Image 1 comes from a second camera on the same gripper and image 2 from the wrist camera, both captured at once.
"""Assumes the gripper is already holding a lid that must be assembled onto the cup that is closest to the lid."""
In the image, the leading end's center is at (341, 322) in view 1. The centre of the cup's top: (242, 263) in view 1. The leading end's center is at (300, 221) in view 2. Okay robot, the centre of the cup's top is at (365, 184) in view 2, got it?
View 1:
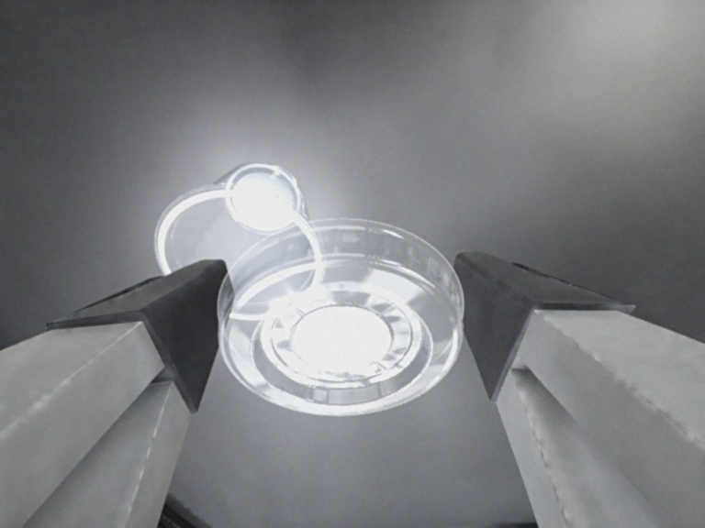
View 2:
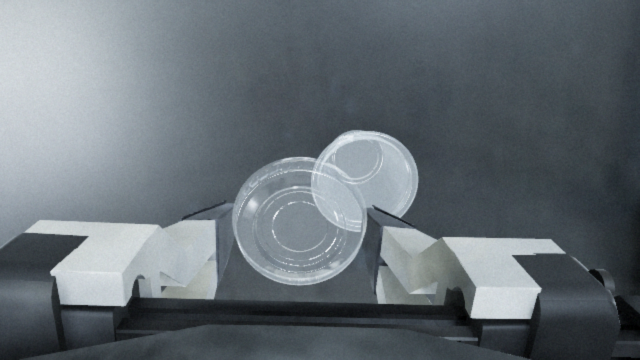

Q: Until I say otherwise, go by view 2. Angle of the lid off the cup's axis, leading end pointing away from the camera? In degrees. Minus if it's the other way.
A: 0
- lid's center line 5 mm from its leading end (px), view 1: (342, 342)
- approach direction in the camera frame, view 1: [-0.03, -0.61, 0.79]
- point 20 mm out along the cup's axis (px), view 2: (371, 204)
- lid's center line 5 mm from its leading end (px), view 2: (300, 227)
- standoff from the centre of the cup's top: 26.4 mm
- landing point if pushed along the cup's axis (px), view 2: (300, 192)
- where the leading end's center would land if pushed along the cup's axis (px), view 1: (341, 245)
